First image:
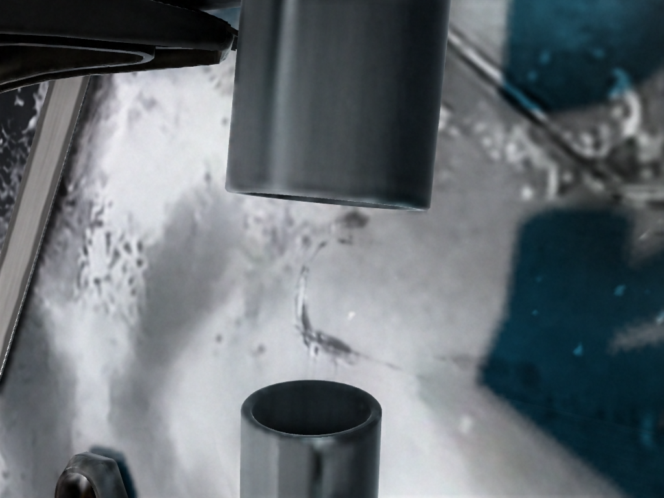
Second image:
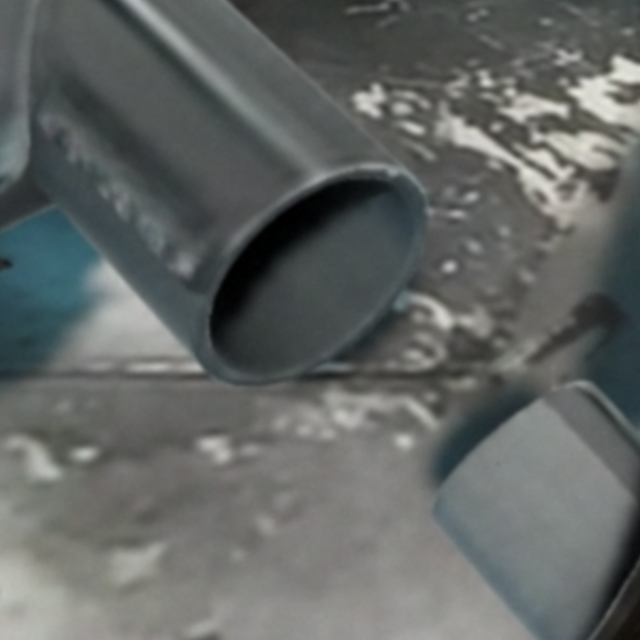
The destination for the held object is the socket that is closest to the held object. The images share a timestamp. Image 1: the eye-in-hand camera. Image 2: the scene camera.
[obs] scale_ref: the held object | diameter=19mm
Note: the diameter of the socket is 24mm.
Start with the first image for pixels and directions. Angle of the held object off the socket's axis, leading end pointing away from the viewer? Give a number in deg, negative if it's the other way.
-6

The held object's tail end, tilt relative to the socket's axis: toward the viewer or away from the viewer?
Away

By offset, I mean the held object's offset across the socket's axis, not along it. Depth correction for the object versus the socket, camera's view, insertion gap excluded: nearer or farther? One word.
farther

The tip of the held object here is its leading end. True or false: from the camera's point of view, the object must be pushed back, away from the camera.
True

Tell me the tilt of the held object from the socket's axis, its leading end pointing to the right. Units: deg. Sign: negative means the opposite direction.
-4

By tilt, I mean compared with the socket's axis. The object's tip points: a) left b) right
a

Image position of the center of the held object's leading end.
(311, 403)

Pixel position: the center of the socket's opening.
(327, 201)

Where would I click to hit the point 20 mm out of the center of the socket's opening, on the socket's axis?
(313, 346)

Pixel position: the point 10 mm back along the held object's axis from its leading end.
(309, 472)

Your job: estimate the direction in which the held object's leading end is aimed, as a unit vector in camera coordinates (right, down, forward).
[0.03, -0.99, -0.15]

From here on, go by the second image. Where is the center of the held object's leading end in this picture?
(510, 449)

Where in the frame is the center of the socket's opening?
(318, 280)

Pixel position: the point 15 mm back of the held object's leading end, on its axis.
(620, 571)

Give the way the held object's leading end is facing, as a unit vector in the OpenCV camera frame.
[-0.67, -0.69, 0.28]

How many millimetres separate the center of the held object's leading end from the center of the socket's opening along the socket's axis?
27.4 mm

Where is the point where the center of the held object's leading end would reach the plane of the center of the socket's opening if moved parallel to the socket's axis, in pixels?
(330, 265)

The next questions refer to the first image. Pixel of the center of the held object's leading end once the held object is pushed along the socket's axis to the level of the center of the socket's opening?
(331, 201)
